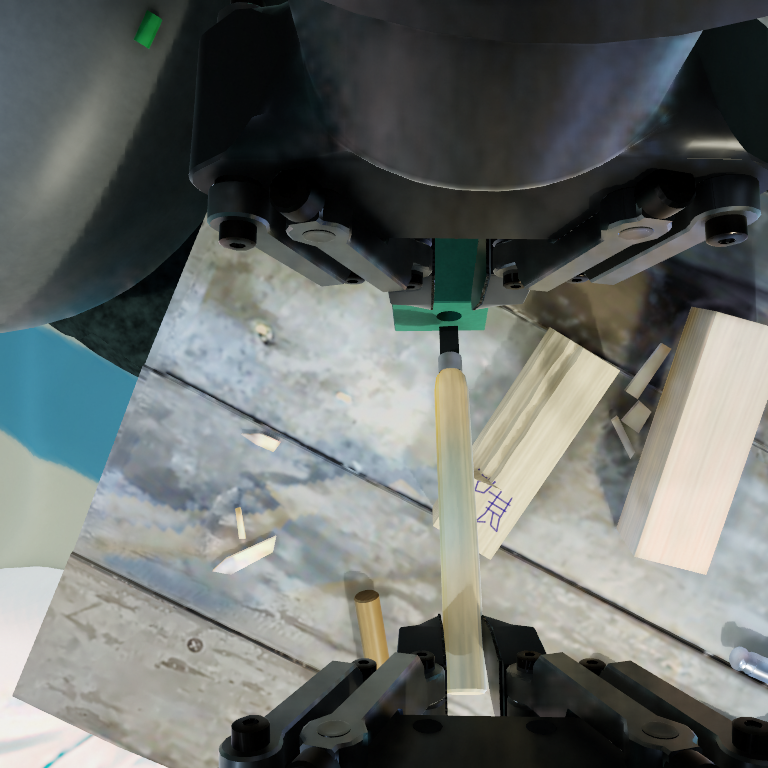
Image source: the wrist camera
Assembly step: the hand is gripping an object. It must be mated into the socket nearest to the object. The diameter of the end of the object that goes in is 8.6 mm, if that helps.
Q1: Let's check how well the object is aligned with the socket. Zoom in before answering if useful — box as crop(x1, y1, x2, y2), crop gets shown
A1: crop(370, 260, 500, 390)
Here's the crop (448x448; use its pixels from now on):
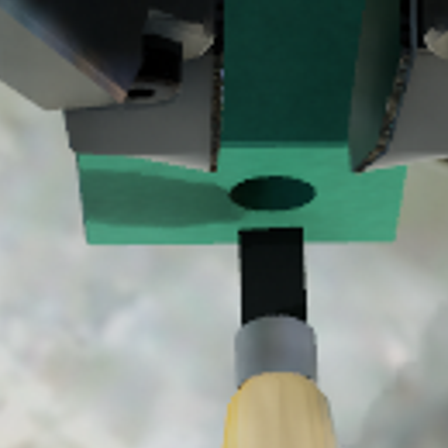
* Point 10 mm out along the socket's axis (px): (273, 280)
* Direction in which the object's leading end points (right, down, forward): [0.00, -0.88, 0.47]
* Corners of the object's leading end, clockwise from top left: (237, 226), (302, 223), (302, 226), (238, 229)
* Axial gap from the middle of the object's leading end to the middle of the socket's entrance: 2 mm
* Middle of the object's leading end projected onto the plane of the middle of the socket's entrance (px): (270, 211)
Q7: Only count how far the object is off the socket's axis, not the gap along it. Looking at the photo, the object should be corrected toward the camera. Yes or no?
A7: Yes
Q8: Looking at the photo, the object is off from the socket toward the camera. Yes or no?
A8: No
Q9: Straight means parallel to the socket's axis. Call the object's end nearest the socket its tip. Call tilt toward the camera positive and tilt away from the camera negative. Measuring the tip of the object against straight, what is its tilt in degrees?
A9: -9°
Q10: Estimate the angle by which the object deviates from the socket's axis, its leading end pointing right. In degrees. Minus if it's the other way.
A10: -2
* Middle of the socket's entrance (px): (272, 194)
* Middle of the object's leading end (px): (270, 226)
